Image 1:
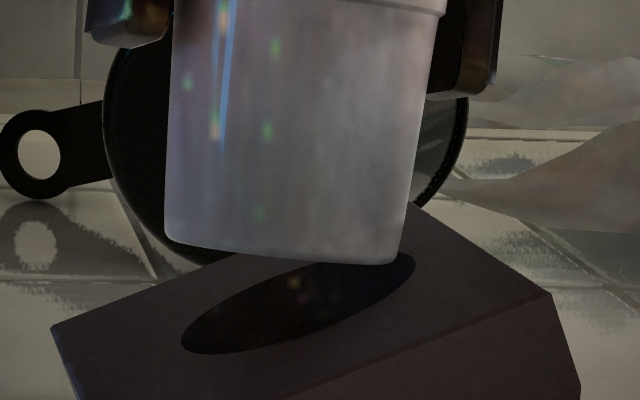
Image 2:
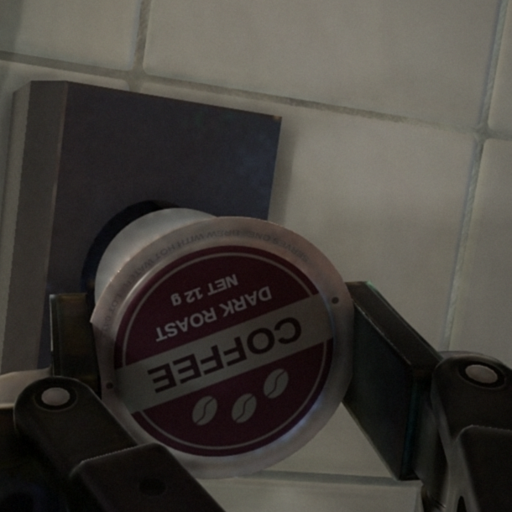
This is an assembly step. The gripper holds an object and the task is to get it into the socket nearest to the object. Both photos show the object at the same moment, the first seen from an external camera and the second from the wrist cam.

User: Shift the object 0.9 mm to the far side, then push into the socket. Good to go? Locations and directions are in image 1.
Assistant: No. Tilt the object's tail end 26° left and 10° to the near side, pivoting on its leading end. Then make that move, and guide it straight in.
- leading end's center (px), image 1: (279, 251)
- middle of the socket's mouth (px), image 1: (297, 301)
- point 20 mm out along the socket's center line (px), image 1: (257, 186)
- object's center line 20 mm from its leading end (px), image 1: (293, 127)
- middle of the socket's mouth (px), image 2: (148, 281)
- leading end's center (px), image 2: (173, 285)
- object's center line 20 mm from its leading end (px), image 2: (192, 311)
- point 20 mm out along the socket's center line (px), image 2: (203, 298)
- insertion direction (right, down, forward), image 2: [-0.55, -0.17, 0.82]
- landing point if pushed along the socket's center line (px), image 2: (149, 278)
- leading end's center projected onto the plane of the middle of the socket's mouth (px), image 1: (297, 302)
